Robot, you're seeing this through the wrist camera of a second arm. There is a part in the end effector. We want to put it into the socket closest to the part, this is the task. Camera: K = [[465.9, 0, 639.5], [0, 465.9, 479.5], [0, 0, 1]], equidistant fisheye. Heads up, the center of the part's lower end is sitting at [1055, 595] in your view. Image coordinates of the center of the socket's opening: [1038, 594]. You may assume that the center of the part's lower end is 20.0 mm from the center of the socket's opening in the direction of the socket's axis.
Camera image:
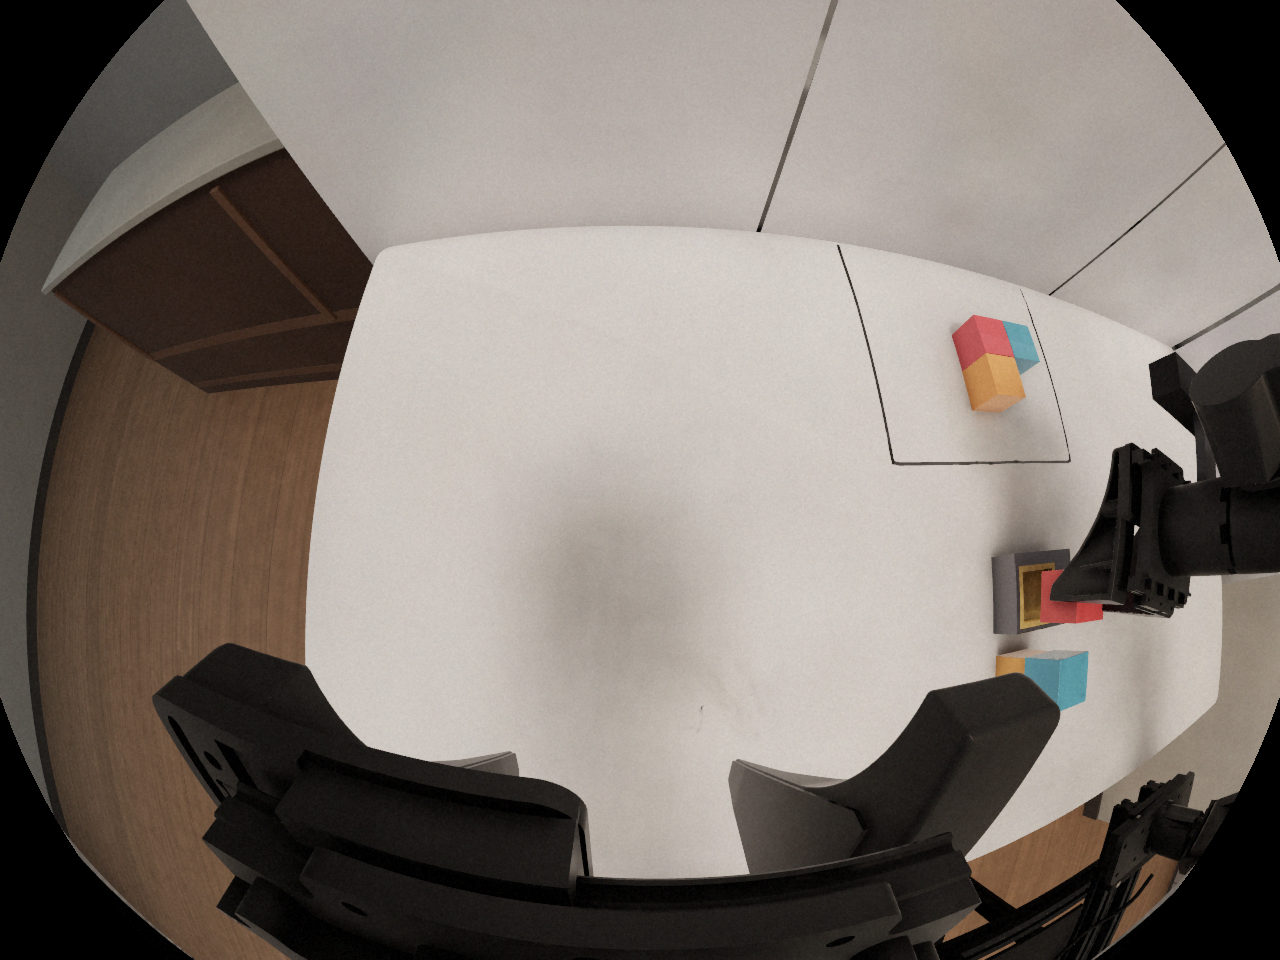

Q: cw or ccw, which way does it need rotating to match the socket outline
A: ccw
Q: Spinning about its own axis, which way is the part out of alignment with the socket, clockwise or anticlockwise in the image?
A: It's out clockwise.
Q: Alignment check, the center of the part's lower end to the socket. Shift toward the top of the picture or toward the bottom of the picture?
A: up
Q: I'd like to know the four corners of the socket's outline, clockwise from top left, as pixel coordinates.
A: [1022, 571], [1051, 568], [1053, 616], [1023, 622]
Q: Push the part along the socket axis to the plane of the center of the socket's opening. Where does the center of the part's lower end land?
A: [1038, 597]
